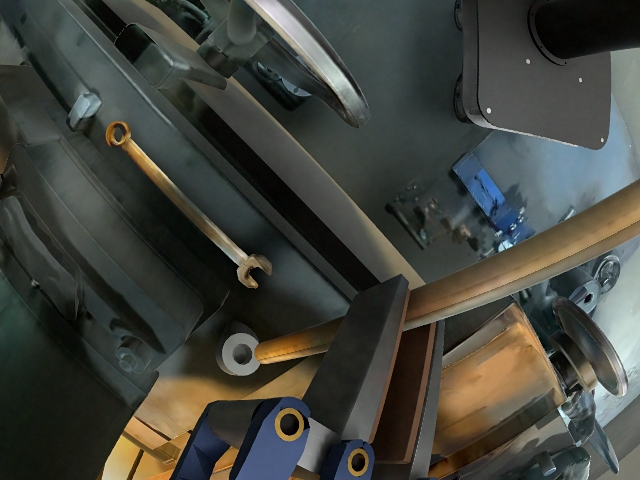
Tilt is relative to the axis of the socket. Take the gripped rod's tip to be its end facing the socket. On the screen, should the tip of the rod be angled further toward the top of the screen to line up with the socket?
Yes

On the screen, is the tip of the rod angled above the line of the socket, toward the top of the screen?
No

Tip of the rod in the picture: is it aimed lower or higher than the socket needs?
lower

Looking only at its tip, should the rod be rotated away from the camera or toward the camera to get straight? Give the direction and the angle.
Away from the camera, 4°

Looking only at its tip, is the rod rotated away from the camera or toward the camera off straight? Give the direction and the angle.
Toward the camera, 4°

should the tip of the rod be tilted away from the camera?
yes
